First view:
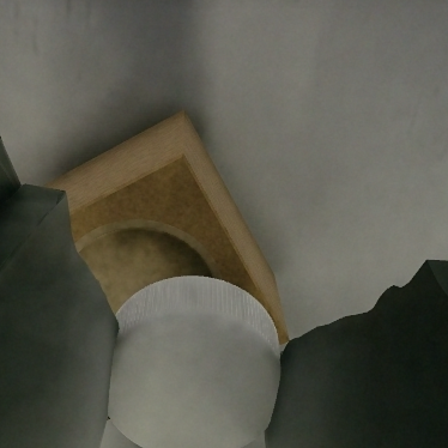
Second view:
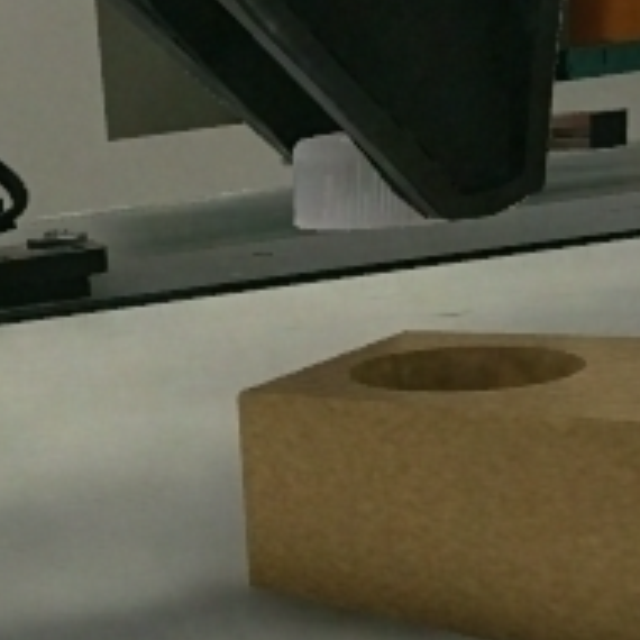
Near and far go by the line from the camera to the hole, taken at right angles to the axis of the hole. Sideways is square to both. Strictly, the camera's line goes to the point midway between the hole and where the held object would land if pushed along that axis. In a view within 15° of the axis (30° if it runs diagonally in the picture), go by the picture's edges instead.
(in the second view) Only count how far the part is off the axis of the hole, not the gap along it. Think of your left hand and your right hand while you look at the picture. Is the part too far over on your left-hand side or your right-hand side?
It's too far over on the left-hand side.

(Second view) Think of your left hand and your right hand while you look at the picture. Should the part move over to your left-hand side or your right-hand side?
It should move over to the right-hand side.

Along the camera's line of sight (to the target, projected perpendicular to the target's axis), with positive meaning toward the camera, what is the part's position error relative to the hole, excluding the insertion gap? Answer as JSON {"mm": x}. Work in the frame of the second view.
{"mm": -7}

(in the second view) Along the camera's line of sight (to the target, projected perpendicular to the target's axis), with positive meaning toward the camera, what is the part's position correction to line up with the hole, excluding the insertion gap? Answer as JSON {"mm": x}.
{"mm": 7}

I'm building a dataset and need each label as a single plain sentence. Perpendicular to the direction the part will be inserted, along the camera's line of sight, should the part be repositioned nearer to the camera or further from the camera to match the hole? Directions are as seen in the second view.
It should be repositioned nearer to the camera.
